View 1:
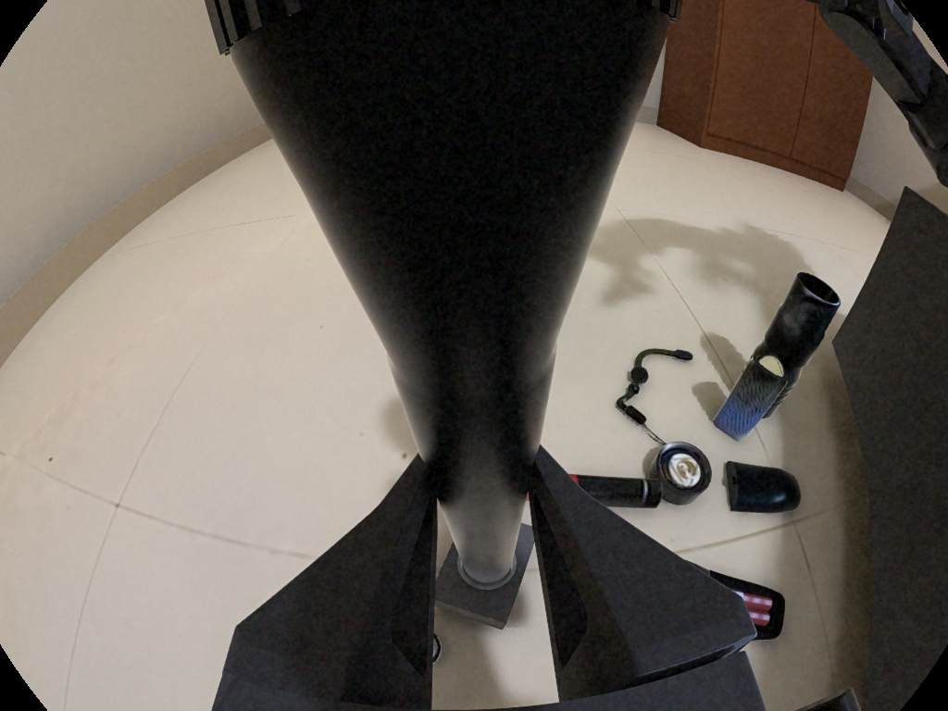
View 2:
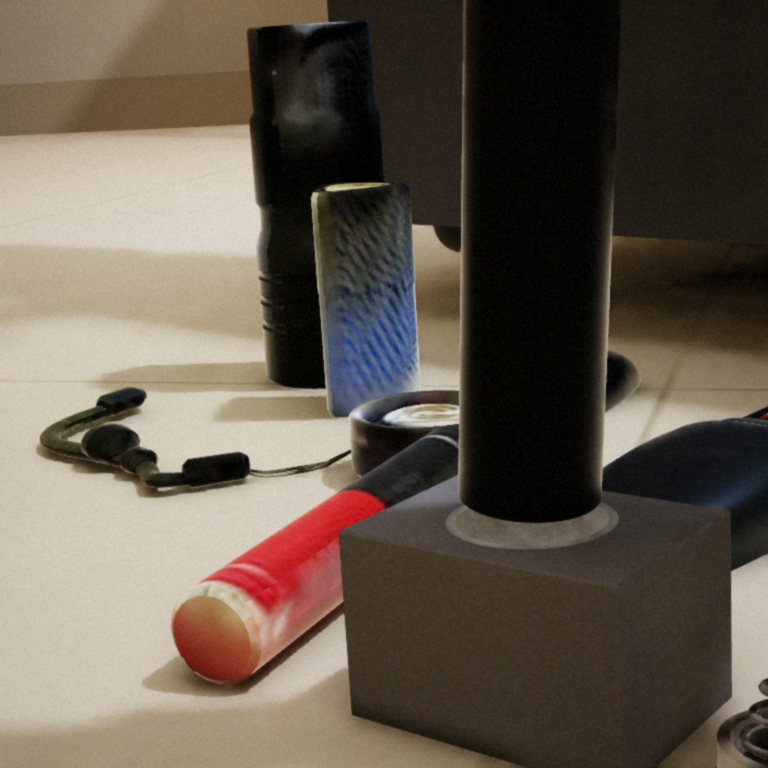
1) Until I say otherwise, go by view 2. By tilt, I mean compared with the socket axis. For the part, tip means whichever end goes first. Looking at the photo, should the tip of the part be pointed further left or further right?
It should be pointed further right.

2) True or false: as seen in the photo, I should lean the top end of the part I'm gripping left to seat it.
True

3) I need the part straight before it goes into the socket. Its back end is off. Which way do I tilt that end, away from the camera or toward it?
Away from the camera.
